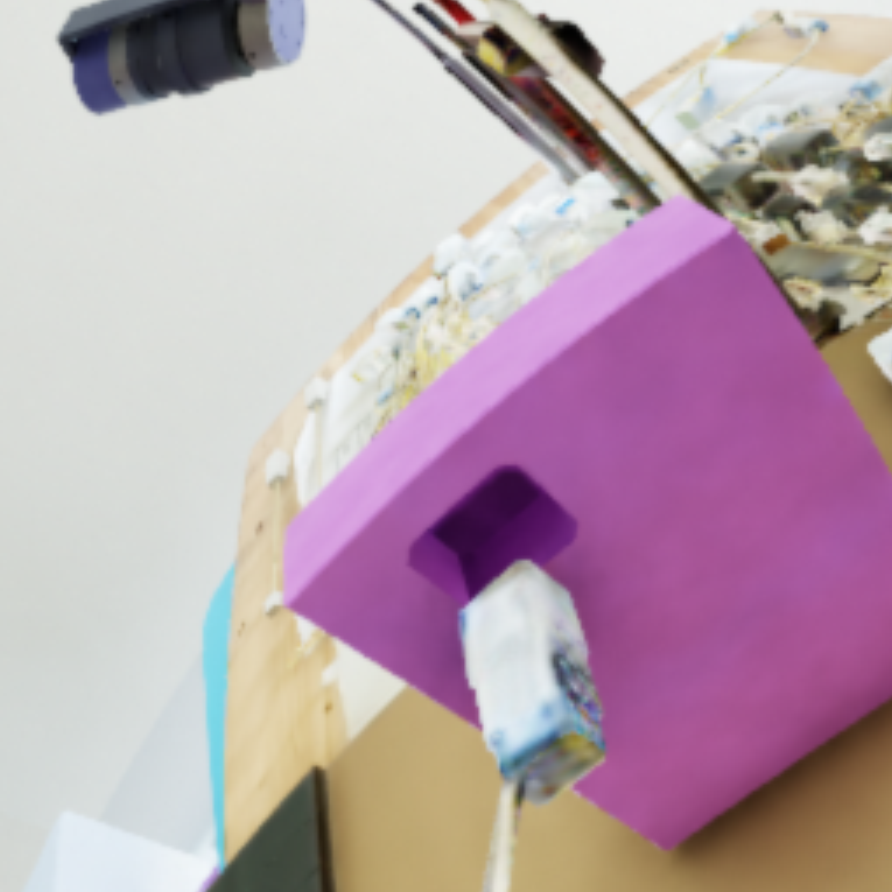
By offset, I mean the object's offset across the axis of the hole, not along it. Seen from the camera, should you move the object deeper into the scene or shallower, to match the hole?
Shallower
